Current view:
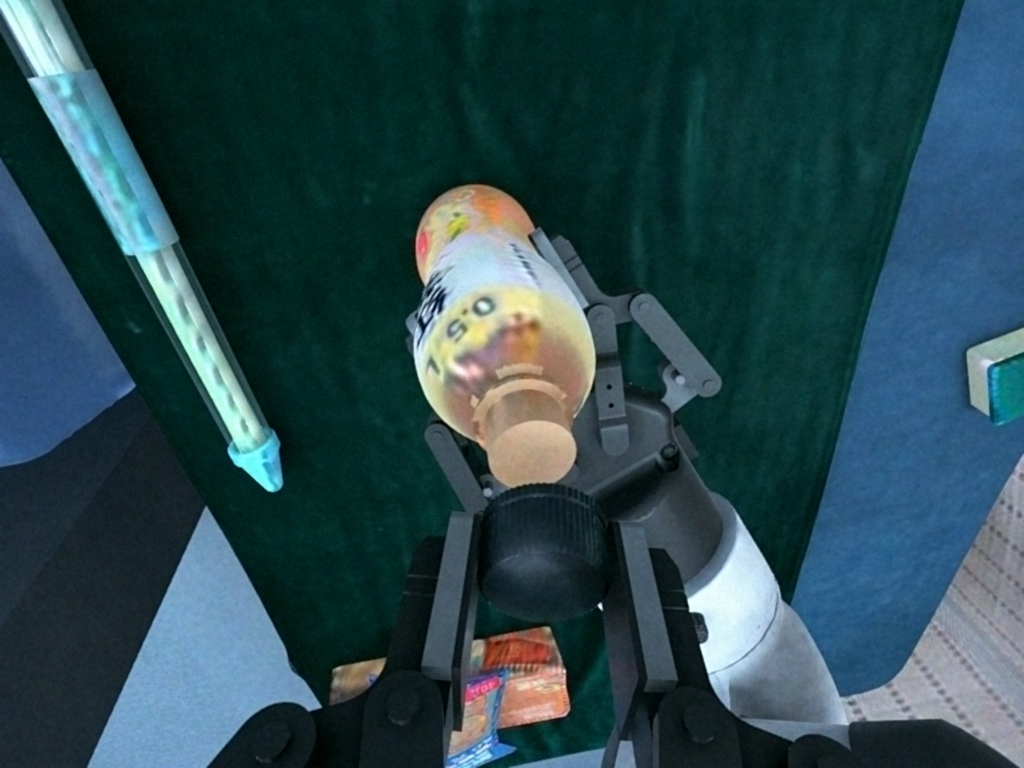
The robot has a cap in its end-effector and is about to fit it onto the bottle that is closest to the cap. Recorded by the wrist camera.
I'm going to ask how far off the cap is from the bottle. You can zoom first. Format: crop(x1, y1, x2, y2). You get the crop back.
crop(370, 420, 620, 670)
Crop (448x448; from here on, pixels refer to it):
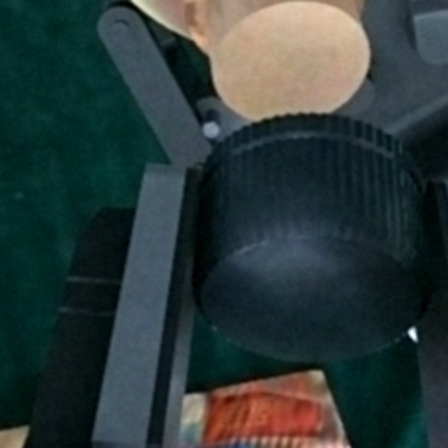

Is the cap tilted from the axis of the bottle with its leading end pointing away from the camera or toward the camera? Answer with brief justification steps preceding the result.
If it were straight, the cap would be seen about 49° from end-on
It's seen about 51° from end-on
Its rear end leans 51 - 49 = 2° away from the camera, so its leading end points toward the camera
Answer: toward

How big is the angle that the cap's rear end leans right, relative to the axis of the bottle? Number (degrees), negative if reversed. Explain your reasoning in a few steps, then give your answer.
Leading end at (309, 189)
10 mm back along its center line: (310, 253)
If it were straight, that would be at (324, 249)
The difference has a component of 15.2 px left
At about 7.97 px/mm, that's 15.2 / 7.97 = 1.9 mm
Its rear end leans asin(1.9 / 10) = 11° that way, so its leading end points right
Answer: -11
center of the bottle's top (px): (292, 66)
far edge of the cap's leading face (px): (328, 255)
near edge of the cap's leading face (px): (288, 112)
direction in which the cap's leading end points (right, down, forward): [0.04, -0.60, 0.80]
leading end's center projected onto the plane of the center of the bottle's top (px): (280, 70)
